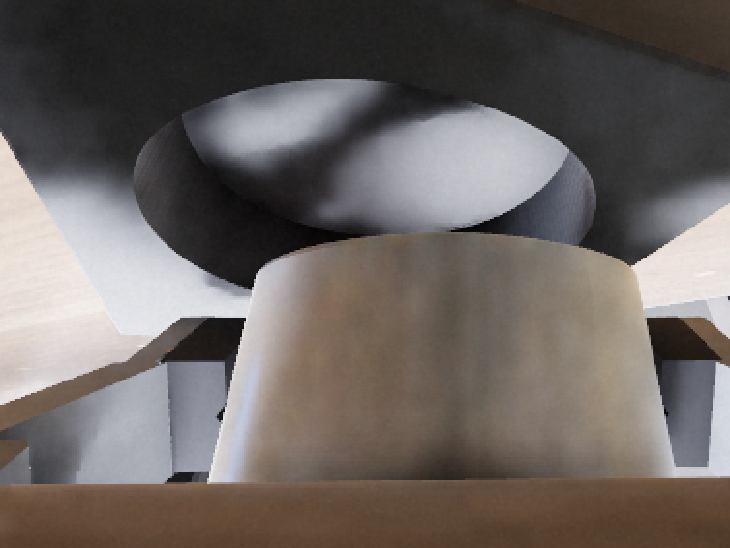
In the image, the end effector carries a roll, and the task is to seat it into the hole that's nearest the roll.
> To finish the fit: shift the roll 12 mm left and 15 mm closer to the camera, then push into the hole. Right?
Not yet. Tilt the roll's rear end 7° closer to the camera, pivoting on its leading end. Then make that move, and slide it straight in.
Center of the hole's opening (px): (380, 235)
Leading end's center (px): (448, 295)
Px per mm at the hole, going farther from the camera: 2.9
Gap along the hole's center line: 4 mm
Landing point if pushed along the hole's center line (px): (448, 273)
